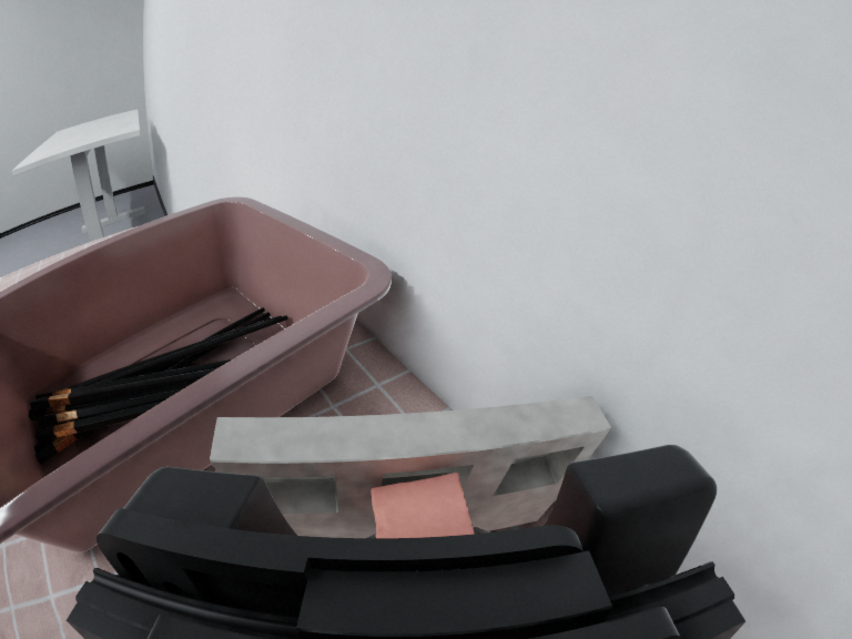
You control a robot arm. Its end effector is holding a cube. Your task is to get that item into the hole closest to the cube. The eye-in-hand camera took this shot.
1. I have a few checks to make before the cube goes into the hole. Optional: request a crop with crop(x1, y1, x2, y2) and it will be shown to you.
crop(330, 400, 540, 610)
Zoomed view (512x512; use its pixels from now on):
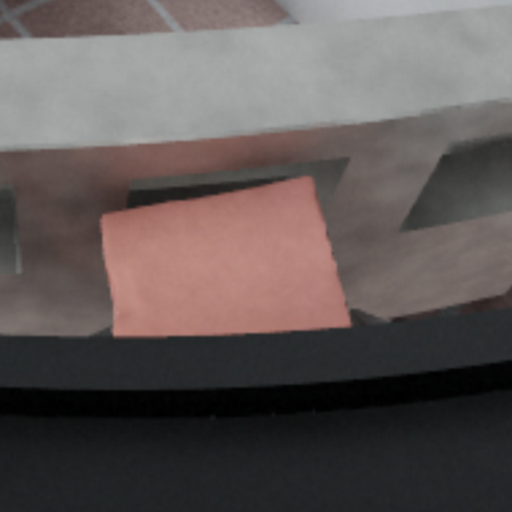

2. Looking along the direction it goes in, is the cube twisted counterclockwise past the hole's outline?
Yes.

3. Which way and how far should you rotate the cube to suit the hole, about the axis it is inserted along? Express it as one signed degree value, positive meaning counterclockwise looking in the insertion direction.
-13°

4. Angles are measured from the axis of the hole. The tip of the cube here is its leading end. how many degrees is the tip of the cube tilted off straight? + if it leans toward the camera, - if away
-3°

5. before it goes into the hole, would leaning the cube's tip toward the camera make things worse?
no

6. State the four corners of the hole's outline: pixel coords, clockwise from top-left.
(129, 178), (351, 156), (309, 246), (120, 267)

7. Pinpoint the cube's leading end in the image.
(215, 237)

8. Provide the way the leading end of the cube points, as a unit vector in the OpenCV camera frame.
[-0.17, -0.58, 0.80]

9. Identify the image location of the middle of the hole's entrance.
(229, 217)

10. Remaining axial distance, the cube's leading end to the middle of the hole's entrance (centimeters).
0.33 cm

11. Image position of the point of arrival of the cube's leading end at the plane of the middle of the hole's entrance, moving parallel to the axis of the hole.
(211, 220)

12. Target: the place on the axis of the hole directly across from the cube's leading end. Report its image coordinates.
(232, 234)

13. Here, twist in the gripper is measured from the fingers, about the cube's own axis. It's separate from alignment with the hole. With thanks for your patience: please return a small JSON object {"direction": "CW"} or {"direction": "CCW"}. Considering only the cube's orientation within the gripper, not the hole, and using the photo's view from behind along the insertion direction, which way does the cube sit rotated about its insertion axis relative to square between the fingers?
{"direction": "CCW"}

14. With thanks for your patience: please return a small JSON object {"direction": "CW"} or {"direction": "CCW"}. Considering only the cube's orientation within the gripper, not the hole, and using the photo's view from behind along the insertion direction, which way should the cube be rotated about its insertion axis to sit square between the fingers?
{"direction": "CW"}
